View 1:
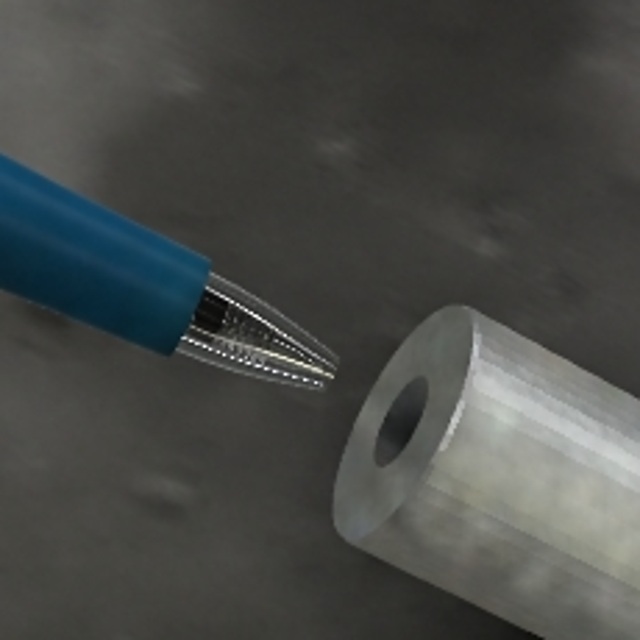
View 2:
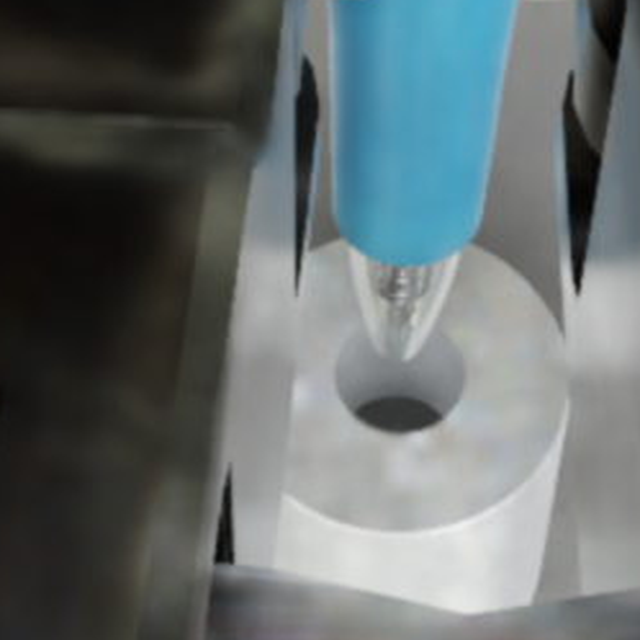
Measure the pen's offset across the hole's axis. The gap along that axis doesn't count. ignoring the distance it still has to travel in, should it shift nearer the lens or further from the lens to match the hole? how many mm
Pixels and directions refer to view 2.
further from the lens, 3 mm

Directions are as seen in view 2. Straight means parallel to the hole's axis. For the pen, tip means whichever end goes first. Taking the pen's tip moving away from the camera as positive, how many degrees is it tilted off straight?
-7°

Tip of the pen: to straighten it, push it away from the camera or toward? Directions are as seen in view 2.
Away

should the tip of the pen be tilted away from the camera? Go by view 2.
yes
